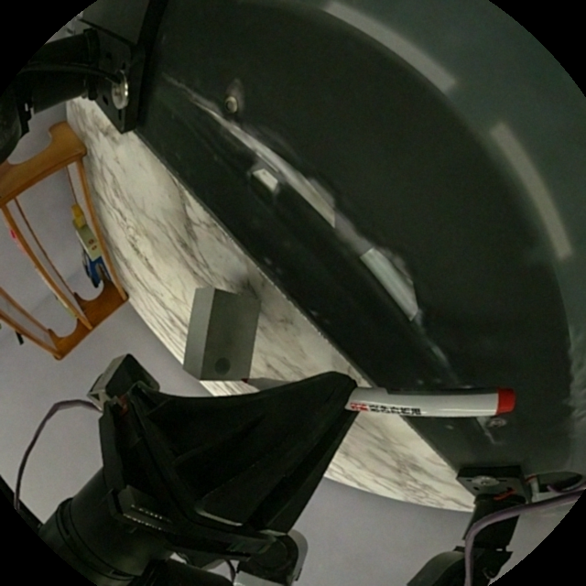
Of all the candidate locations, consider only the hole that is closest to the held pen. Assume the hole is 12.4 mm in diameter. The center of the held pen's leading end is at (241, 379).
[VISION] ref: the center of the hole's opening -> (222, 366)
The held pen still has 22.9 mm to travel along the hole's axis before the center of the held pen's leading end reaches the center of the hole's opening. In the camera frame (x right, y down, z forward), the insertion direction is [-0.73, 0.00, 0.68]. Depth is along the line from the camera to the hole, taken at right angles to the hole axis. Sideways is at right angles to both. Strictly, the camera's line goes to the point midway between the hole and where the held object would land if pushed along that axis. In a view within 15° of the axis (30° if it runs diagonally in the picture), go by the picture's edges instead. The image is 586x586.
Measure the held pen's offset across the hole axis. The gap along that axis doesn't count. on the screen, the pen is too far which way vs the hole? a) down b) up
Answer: a

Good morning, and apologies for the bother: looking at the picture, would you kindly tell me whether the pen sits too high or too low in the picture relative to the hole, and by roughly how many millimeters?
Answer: Too low, by 2.7 mm

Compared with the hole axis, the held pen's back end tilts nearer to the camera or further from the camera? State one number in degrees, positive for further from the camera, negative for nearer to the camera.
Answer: 5

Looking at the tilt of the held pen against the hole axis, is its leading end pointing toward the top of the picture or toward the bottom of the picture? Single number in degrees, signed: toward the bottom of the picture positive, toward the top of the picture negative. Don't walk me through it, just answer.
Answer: 9

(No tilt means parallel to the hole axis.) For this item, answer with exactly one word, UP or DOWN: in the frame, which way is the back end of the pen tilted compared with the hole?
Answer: UP

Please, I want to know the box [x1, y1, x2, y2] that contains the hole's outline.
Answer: [214, 357, 230, 375]

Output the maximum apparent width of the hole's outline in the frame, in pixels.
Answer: 18 px

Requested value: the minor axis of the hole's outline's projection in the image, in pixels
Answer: 15 px

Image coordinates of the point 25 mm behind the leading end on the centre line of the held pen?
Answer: (274, 386)

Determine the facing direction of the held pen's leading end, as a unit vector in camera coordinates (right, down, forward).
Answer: [-0.83, 0.08, 0.56]

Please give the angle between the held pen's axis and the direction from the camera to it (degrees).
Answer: 45°

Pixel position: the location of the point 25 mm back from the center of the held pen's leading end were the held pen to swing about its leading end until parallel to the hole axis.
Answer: (269, 392)

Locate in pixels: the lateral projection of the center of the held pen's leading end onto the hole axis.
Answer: (242, 375)

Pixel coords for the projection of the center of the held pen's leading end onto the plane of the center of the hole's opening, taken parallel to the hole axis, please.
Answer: (221, 370)

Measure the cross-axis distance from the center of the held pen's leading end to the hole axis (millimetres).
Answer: 2.8 mm
